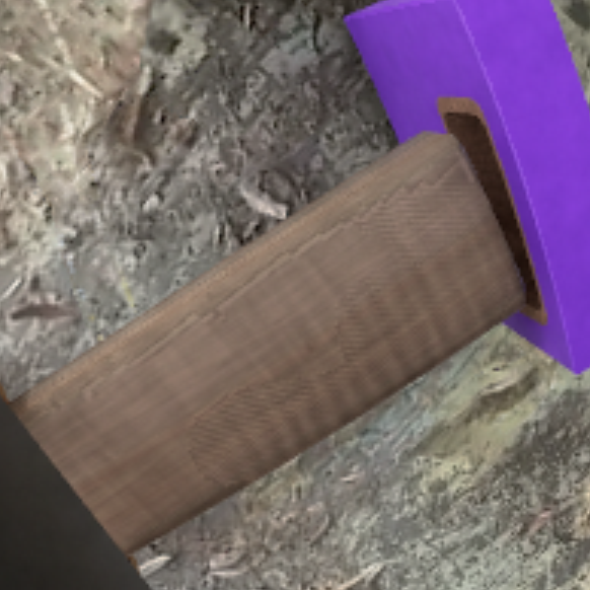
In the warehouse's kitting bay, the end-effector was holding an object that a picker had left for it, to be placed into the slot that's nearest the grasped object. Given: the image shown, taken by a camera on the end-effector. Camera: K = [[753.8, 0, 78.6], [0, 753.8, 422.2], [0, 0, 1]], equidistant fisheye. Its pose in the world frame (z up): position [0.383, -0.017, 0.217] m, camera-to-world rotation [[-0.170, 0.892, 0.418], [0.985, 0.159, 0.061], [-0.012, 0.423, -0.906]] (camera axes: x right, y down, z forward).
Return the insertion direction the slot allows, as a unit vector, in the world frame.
[-0.63, 0.78, 0.00]
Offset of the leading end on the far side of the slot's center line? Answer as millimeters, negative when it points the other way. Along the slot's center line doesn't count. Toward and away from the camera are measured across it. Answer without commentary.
-2.1
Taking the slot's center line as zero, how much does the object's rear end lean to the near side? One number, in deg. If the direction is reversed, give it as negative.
0
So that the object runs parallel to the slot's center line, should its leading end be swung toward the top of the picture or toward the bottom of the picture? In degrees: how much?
Down, 6 degrees
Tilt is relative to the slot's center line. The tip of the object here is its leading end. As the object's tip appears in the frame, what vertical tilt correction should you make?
Tip tilted down
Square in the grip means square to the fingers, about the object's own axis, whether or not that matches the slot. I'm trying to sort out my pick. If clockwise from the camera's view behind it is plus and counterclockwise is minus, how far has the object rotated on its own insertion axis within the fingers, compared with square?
3°
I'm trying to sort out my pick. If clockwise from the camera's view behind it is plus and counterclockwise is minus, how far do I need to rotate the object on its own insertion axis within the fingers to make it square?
-3°
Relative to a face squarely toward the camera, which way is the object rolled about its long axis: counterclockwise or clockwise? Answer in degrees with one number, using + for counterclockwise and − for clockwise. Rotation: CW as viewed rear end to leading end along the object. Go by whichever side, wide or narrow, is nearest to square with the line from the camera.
-25
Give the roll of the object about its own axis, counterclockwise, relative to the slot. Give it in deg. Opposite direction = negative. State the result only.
-1
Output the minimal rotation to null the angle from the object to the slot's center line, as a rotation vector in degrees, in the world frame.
[2, 1, -6]
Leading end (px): [482, 215]
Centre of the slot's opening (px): [495, 211]
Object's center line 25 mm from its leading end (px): [402, 267]
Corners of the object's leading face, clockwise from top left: [427, 127], [460, 132], [533, 303], [499, 286]
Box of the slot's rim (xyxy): [440, 110, 544, 315]
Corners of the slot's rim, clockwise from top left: [440, 110], [480, 115], [544, 315], [503, 291]
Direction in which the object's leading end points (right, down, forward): [0.82, -0.53, -0.22]
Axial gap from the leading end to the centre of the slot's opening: 4.4 mm
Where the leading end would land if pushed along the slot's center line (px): [497, 207]
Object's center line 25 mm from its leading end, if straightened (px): [397, 257]
